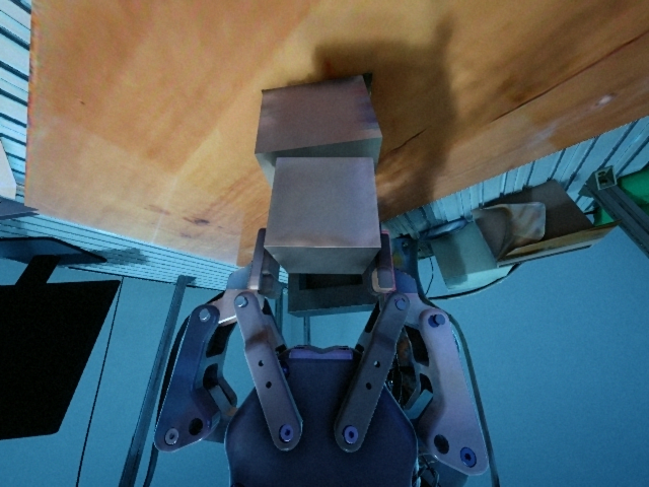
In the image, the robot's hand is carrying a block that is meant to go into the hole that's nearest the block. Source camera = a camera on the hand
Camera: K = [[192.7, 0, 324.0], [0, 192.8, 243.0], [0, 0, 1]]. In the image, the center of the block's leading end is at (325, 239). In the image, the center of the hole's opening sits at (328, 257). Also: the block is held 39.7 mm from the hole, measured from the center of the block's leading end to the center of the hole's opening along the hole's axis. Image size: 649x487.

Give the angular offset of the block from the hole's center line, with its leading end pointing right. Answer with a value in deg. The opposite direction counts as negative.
-4
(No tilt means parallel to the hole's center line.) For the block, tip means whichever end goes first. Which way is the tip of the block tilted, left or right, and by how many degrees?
Left, 4 degrees
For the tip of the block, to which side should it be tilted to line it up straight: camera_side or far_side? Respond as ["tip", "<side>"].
["tip", "camera_side"]
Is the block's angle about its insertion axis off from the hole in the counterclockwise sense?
No.
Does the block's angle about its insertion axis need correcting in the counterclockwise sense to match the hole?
Yes.
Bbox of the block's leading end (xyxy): [287, 208, 362, 274]
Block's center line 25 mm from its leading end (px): (324, 225)
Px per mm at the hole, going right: 1.0
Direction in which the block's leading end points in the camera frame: [0.02, 0.37, 0.93]
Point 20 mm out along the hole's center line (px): (325, 249)
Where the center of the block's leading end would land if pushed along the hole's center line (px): (330, 257)
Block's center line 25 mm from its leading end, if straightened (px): (321, 222)
